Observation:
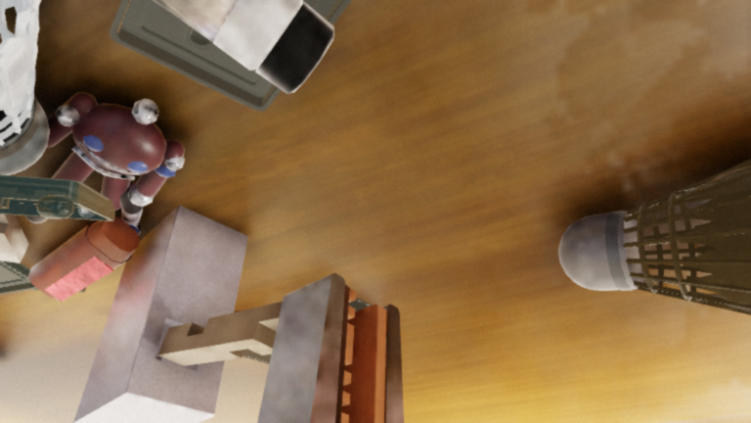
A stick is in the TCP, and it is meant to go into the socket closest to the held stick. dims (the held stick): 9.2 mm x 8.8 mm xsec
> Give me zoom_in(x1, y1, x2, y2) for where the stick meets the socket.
zoom_in(120, 280, 250, 410)
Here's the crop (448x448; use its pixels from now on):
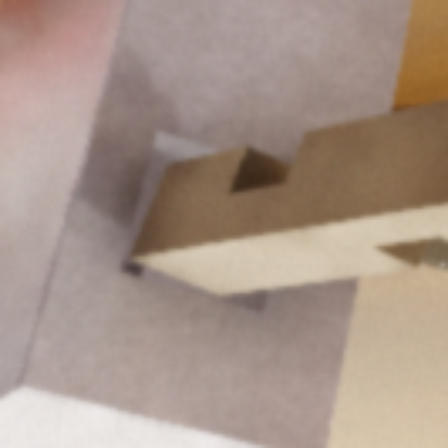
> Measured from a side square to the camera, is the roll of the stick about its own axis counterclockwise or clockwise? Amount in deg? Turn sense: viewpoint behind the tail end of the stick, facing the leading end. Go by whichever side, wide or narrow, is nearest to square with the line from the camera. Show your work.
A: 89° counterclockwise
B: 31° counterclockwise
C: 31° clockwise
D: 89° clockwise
Across its leading end, its midline runs from (174, 276) to (211, 183)
Square to the camera, that would run from (199, 279) to (187, 180)
So it's rolled about 31° clockwise
So: C
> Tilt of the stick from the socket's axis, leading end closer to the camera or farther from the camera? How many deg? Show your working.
Leading end at (193, 229)
30 mm back along its center line: (372, 197)
If it were straight, that would be at (362, 126)
The difference has a component of 23.4 px closer to the camera
At about 10.82 px/mm, that's 23.4 / 10.82 = 2.2 mm
Its tail end leans asin(2.2 / 30) = 4° that way, so its leading end points farther from the camera
So: 4° farther
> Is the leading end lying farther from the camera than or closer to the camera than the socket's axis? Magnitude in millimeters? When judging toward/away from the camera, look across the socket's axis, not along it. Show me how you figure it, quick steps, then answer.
Leading end at (193, 229), socket at (210, 221)
Gap along the axis ≈ 2.1 mm
Pushed straight in, it lands at (182, 236)
Its miss has a component of 31.0 px closer to the camera
Scale that way ≈ 10.32 px/mm
Offset = 31.0 / 10.32 = 3.0 mm
So: 3.0 mm closer
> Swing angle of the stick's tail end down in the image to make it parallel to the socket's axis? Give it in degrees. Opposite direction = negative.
-10
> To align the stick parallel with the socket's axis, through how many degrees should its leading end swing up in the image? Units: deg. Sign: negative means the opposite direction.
-10
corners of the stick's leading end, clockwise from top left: (167, 164), (254, 202), (218, 295), (128, 258)
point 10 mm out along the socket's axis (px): (262, 190)
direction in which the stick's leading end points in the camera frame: [-0.71, 0.24, 0.66]
